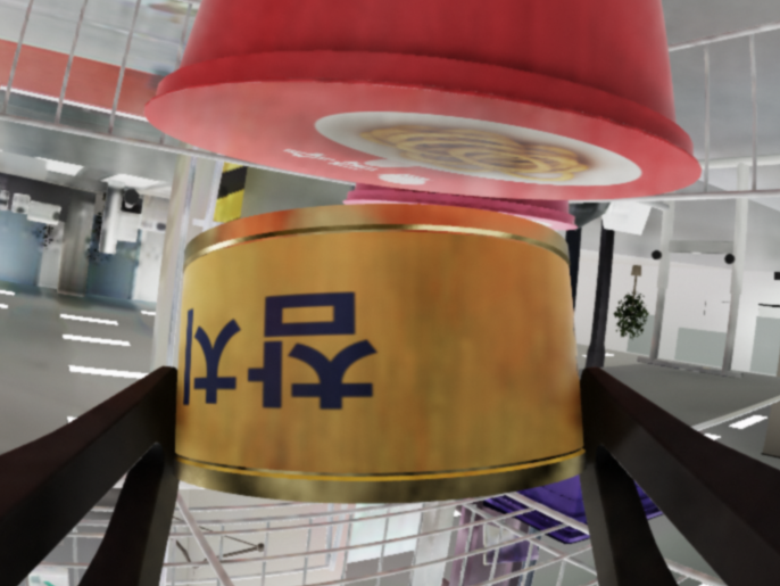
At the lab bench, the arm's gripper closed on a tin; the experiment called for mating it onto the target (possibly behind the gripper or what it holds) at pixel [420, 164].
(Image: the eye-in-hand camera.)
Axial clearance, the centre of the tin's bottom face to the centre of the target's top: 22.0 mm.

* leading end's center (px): [376, 269]
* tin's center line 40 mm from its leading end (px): [379, 476]
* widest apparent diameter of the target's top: 563 px
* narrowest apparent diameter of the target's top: 105 px
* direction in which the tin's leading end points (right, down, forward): [-0.02, -0.91, 0.41]
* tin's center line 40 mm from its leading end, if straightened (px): [351, 462]
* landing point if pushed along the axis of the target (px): [390, 159]
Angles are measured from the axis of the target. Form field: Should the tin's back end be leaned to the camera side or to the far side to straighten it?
The back end should be leaned 16° to the far side.
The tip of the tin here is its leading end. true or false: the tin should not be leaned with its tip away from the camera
true
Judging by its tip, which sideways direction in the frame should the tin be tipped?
Right
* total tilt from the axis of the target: 18°
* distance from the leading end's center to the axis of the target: 6.4 mm
